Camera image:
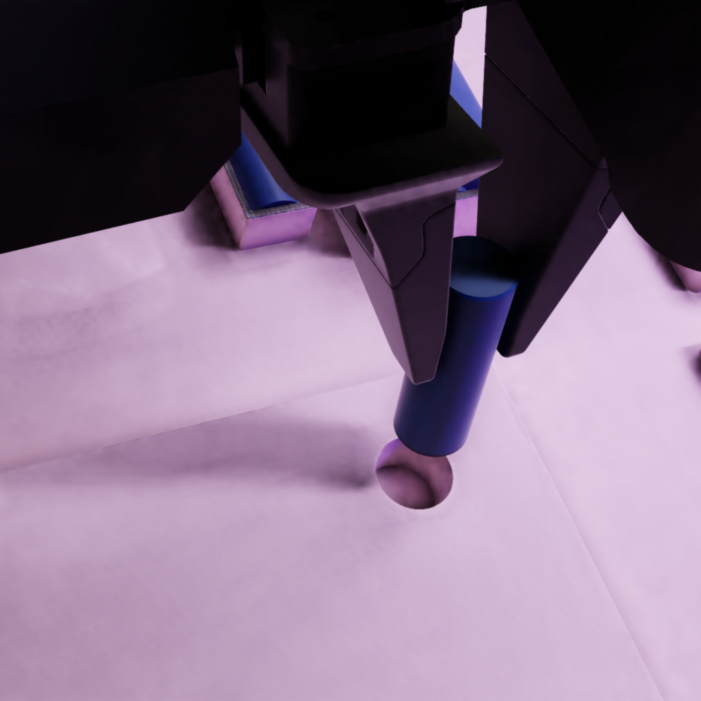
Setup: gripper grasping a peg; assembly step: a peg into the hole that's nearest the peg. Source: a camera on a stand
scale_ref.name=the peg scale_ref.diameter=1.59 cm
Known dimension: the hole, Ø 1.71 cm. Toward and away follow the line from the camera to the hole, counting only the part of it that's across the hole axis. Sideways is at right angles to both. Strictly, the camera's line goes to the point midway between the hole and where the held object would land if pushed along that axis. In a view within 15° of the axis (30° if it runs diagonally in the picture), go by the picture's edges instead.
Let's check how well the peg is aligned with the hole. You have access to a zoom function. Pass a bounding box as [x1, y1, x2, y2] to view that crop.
[280, 210, 660, 590]
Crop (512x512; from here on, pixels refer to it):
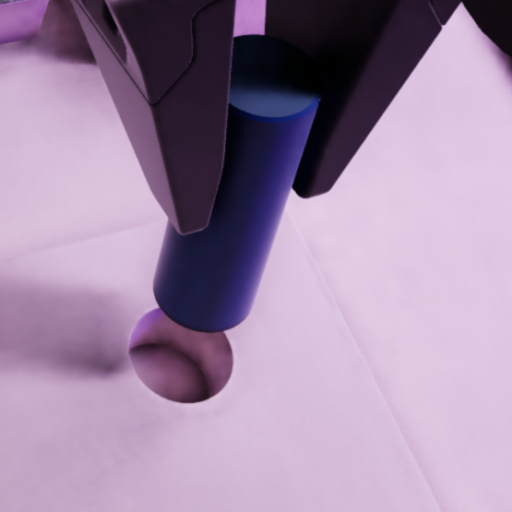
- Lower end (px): (203, 291)
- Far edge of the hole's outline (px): (204, 313)
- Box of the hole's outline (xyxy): [129, 305, 232, 402]
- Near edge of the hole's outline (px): (157, 394)
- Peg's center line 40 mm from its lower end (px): (251, 122)
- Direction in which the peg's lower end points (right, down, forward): [-0.12, 0.63, 0.77]
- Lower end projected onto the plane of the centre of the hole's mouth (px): (179, 333)
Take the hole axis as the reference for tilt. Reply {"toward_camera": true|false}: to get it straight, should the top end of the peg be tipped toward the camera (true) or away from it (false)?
{"toward_camera": true}
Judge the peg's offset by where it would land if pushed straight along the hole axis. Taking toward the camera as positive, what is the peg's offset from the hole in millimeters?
-3 mm
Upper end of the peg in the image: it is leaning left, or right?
left
